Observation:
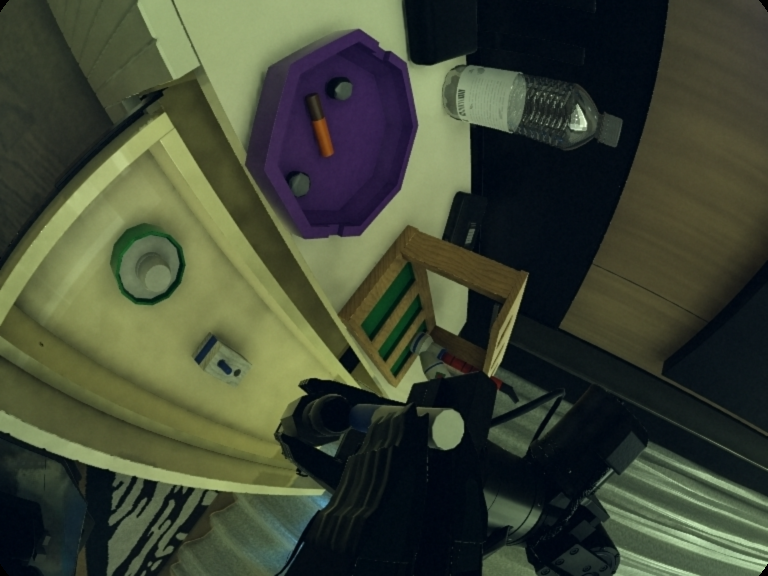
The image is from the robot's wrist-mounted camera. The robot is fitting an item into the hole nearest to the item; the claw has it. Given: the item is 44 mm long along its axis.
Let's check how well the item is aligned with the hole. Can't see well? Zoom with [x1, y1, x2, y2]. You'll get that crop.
[290, 350, 410, 470]
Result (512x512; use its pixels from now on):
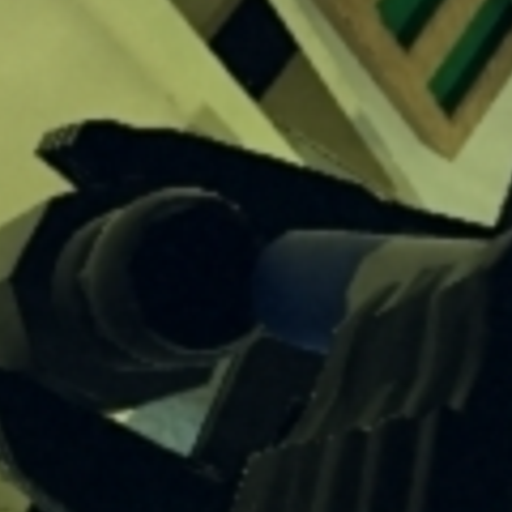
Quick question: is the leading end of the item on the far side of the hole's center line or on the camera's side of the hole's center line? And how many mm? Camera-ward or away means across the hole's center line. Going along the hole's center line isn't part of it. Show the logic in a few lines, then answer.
Leading end at (299, 286), hole at (198, 273)
Gap along the axis ≈ 2.4 mm
Pushed straight in, it lands at (287, 288)
Its miss has a component of 82.1 px away from the camera
Scale that way ≈ 12.32 px/mm
Offset = 82.1 / 12.32 = 6.7 mm
So: Far side, 6.7 mm
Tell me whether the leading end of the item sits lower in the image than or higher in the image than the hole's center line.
Lower
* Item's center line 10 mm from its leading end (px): (359, 296)
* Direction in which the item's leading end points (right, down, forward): [-0.48, 0.28, 0.83]
